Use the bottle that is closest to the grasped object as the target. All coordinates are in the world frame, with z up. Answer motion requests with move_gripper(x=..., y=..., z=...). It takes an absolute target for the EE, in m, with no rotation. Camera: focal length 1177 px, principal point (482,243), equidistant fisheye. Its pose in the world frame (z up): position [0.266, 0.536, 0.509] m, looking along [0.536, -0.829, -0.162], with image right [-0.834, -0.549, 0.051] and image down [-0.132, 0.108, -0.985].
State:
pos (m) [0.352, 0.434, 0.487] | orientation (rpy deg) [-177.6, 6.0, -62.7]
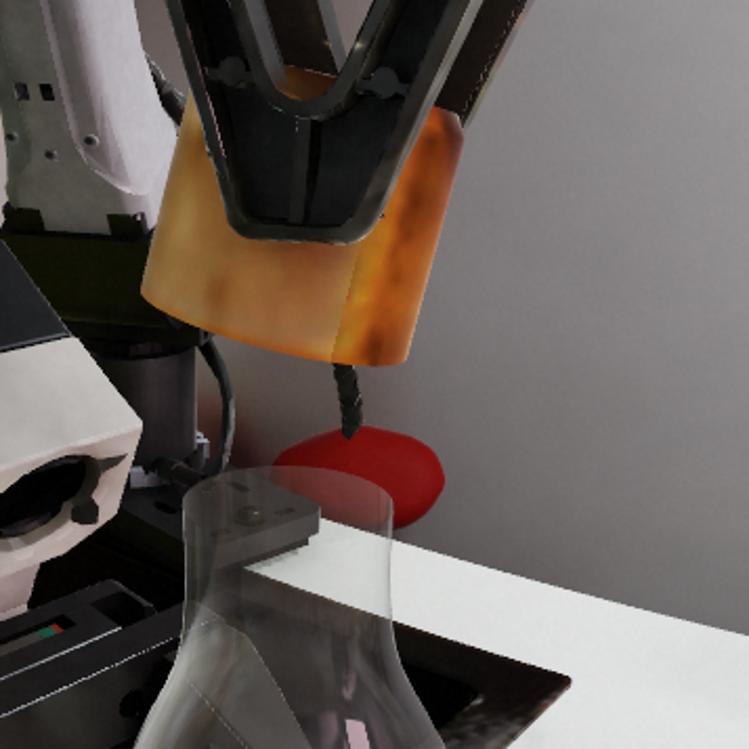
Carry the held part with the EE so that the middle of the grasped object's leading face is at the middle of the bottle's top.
move_gripper(x=0.352, y=0.432, z=0.464)
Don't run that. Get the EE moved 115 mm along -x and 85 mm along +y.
move_gripper(x=0.237, y=0.519, z=0.487)
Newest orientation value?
[-177.6, 6.0, -62.7]
